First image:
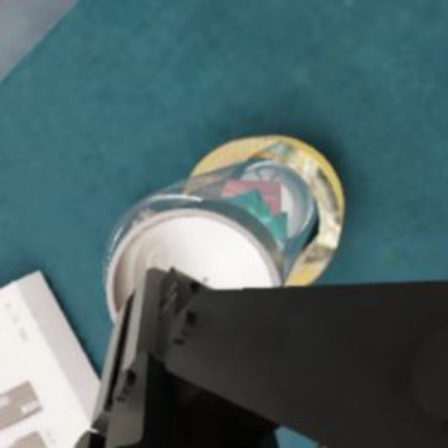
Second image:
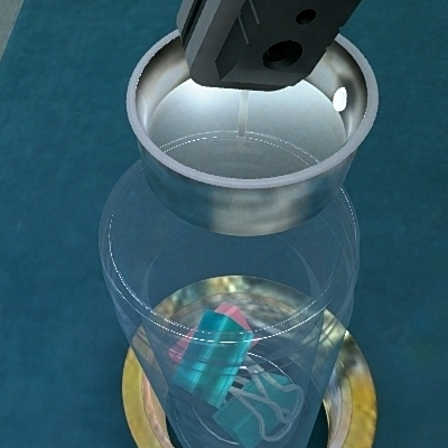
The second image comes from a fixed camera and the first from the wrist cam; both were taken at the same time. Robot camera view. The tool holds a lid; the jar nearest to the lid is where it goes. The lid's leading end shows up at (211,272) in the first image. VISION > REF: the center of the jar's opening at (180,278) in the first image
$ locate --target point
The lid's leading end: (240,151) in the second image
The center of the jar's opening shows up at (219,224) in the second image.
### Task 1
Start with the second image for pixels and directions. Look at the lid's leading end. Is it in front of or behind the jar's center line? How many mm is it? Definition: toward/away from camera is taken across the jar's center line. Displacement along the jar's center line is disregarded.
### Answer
behind, 14.4 mm
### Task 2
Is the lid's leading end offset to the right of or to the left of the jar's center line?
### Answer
right
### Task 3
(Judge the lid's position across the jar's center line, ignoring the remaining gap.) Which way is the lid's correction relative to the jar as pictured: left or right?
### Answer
Left
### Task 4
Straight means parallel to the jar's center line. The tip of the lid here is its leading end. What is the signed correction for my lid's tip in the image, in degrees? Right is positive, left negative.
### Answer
4°
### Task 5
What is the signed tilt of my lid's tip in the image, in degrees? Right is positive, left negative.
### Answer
-4°
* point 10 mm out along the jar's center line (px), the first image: (169,287)
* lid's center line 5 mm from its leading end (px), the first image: (207,277)
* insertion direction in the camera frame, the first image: [0.23, -0.11, 0.97]
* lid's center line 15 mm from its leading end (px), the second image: (243,110)
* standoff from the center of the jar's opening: 10.0 mm
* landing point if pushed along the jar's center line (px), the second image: (241,175)
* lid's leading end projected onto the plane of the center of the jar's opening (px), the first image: (219,263)
